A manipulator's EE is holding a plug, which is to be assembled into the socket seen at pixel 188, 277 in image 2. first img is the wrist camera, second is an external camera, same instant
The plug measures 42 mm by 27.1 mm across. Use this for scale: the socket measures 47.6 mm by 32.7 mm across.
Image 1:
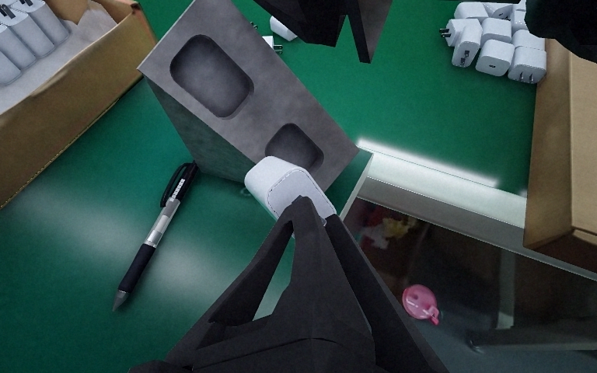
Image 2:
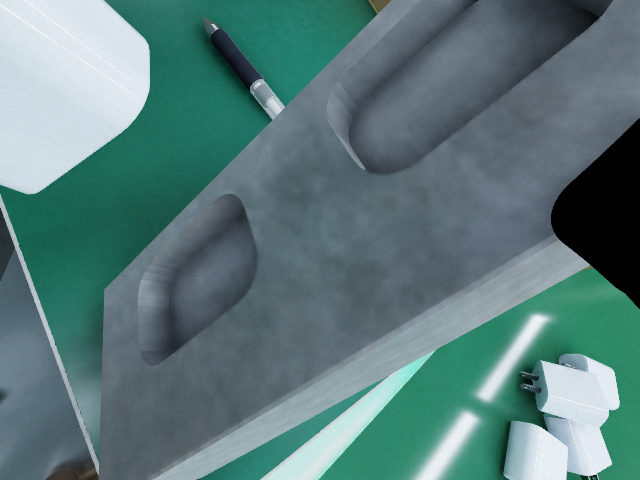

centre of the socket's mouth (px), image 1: (295, 155)
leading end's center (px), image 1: (275, 189)
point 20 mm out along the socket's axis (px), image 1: (307, 163)
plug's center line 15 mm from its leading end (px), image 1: (284, 194)
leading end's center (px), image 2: (86, 118)
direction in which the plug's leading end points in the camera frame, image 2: [0.43, 0.30, 0.85]
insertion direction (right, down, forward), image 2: [0.56, 0.30, 0.77]
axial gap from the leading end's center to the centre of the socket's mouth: 31.1 mm
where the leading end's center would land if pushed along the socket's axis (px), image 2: (203, 180)
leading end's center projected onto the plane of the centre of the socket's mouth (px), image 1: (260, 173)
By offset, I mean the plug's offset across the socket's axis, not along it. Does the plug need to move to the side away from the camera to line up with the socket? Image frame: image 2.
No
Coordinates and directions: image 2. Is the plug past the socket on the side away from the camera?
Yes
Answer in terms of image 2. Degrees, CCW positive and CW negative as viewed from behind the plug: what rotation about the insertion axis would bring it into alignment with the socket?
11°
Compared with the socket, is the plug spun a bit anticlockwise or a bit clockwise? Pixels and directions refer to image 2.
clockwise
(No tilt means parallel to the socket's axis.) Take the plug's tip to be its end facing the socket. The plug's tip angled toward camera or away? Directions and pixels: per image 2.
away
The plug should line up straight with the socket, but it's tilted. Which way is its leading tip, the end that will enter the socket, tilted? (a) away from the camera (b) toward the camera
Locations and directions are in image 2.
a
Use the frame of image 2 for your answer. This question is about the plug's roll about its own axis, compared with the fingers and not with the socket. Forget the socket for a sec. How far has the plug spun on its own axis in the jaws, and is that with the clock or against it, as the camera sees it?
10 degrees with the clock
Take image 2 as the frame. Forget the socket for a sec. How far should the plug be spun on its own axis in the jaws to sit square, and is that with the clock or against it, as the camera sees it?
10 degrees against the clock
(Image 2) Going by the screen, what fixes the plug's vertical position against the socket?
Bring it lower
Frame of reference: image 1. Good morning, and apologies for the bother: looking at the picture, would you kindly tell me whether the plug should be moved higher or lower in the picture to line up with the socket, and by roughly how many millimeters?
Higher, by 9.9 mm
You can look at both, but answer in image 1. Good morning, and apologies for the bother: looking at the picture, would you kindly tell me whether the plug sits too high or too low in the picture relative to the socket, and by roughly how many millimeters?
Too low, by 9.9 mm
